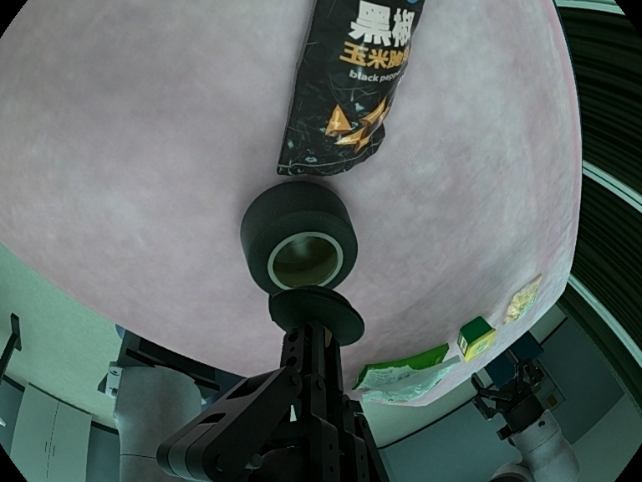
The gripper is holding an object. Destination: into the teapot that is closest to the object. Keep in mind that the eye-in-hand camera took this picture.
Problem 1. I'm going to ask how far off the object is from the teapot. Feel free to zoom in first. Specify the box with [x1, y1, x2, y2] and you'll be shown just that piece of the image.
[240, 220, 380, 360]
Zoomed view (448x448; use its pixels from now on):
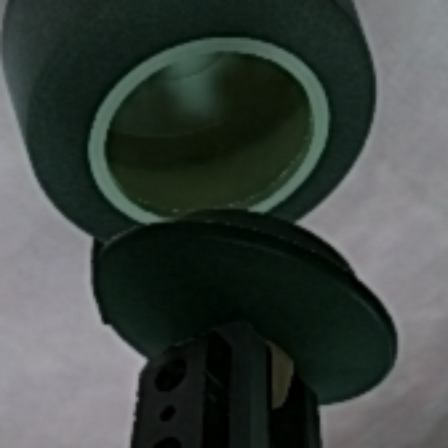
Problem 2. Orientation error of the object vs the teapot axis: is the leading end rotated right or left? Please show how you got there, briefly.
Leading end at x=256, y=276
10 mm back along its center line: x=243, y=318
If it were straight, that would be at x=269, y=314
The difference has a component of 25.9 px left
At about 5.24 px/mm, that's 25.9 / 5.24 = 4.9 mm
Its tail end leans asin(4.9 / 10) = 29° that way, so its leading end points right
Final answer: right
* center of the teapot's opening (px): x=212, y=143
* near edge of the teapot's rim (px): x=184, y=58
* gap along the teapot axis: 42.2 mm
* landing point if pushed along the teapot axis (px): x=212, y=143
